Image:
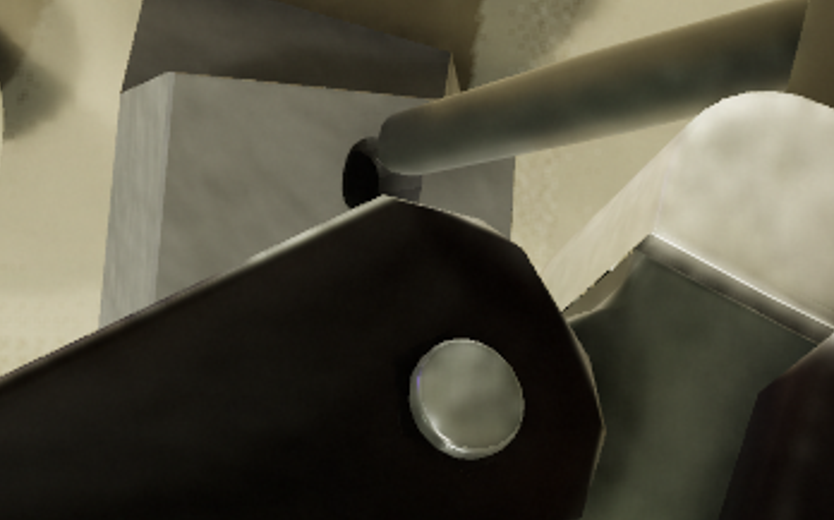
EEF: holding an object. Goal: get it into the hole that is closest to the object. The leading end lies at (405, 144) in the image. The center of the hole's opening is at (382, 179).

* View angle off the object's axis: 13 degrees
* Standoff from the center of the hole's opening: 2.7 mm
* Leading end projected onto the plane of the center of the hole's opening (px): (399, 146)

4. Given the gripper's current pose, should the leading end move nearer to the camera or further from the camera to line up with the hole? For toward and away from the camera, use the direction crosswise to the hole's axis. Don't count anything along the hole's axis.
Nearer

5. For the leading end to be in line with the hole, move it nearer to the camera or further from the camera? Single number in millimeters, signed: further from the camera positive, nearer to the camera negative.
-2.9

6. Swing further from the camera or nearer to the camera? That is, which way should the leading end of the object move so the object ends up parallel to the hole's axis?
Nearer

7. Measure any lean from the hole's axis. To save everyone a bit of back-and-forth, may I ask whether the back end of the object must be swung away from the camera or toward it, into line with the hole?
Away
